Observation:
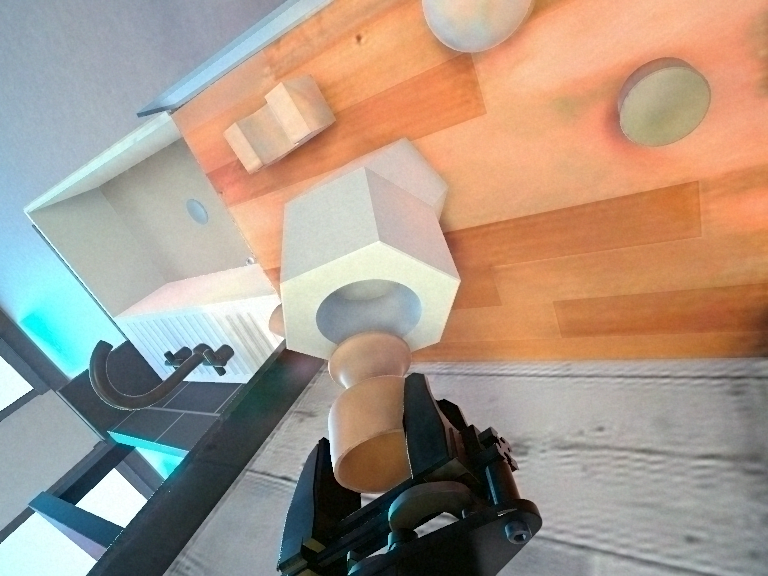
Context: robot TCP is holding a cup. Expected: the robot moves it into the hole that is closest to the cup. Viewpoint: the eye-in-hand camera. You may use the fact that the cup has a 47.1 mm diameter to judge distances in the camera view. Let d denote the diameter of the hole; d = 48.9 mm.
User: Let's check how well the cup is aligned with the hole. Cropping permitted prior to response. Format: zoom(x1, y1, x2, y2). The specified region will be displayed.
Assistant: zoom(220, 220, 530, 530)
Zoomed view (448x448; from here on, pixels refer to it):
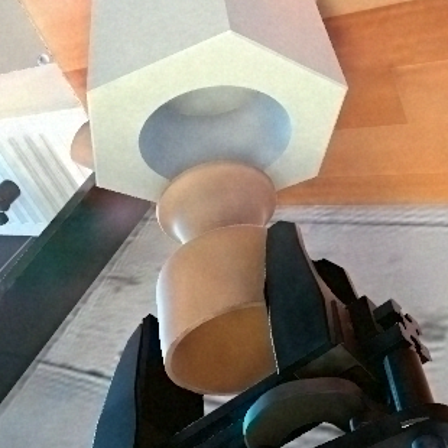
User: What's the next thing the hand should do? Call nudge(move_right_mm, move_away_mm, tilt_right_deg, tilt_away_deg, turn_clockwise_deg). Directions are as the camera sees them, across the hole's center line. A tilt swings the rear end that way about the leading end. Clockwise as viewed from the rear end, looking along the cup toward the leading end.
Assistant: nudge(2.7, -30.5, -3, 9, 0)
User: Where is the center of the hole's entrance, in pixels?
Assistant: (216, 140)
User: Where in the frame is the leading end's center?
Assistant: (217, 204)
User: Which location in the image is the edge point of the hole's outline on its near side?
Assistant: (209, 86)
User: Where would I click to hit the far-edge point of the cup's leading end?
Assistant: (223, 243)
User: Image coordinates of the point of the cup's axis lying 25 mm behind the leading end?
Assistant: (229, 262)
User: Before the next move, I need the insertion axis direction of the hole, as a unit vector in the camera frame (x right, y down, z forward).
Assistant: [-0.14, -0.71, 0.69]
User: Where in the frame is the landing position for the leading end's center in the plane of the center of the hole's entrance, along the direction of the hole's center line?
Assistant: (216, 195)
